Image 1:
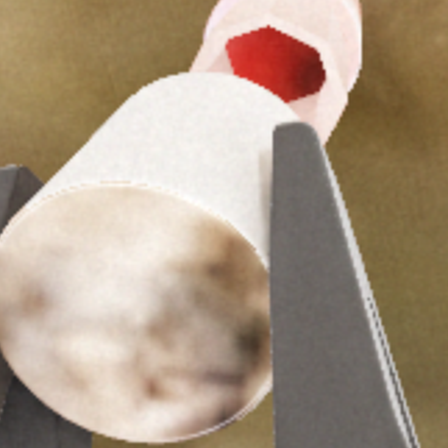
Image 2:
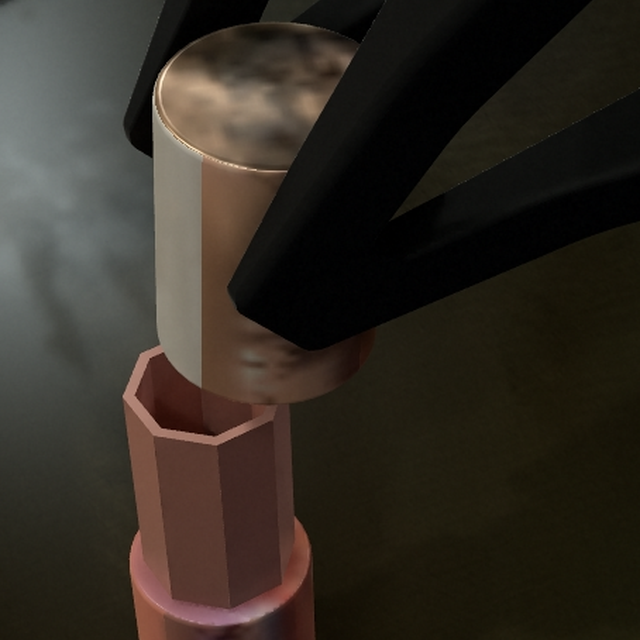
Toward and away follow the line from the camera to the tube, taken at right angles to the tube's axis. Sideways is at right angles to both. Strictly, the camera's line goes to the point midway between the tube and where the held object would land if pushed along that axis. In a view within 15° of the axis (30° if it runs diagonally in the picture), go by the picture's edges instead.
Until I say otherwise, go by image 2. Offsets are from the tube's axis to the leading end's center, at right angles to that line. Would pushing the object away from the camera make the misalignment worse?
No
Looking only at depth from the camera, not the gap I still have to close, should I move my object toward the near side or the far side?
Toward the far side.
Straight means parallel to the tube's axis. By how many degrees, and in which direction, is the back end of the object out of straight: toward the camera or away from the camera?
2°, toward the camera
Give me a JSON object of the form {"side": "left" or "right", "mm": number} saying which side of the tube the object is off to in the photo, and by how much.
{"side": "right", "mm": 8}
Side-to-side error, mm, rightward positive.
8 mm
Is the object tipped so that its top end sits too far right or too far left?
right
